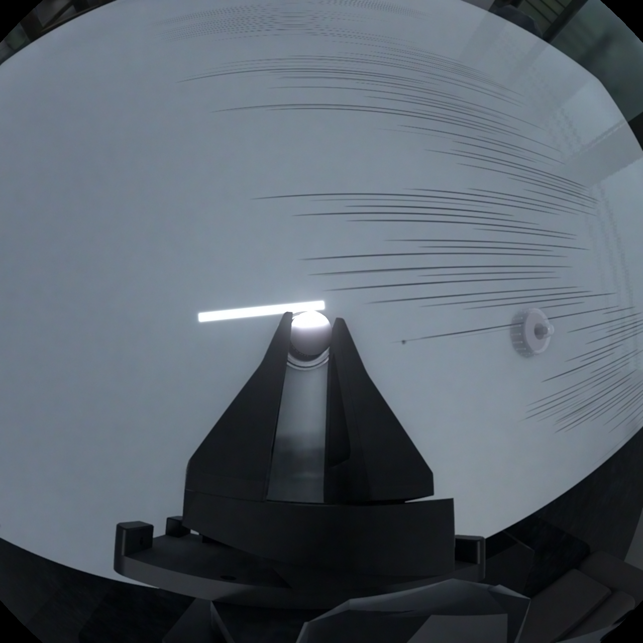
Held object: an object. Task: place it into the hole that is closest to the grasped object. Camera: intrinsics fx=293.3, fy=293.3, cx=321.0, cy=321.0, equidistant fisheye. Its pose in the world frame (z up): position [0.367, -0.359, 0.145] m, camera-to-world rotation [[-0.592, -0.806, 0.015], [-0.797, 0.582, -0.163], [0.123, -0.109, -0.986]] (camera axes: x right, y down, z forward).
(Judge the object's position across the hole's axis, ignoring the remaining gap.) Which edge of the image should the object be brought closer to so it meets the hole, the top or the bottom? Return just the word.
bottom
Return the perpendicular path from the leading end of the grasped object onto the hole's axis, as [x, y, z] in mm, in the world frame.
[-0.5, 2.6, 0.0]
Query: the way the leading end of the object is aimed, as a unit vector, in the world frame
[-0.01, 0.01, -1.00]
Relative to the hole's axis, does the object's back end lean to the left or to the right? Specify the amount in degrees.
Can't tell exactly from this view: somewhere between 24° left and 10° right. I'd look again from closer, or from another side.
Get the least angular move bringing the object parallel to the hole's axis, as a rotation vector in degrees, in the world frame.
[-1, -1, 0]
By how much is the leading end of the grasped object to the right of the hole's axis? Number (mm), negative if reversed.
1.8
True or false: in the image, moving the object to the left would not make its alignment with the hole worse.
True
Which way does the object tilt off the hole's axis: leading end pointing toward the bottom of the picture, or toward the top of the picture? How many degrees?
Unclear from this view: somewhere between 21° up and 14° down. A closer look or another angle would help.
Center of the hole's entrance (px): (306, 338)
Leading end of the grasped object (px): (310, 334)
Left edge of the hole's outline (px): (281, 338)
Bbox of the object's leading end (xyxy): [288, 312, 332, 356]
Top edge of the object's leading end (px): (310, 312)
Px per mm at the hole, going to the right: 2.2
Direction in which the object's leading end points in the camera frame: [-0.13, 0.12, 0.98]
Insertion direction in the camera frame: [-0.12, 0.11, 0.99]
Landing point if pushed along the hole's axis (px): (309, 334)
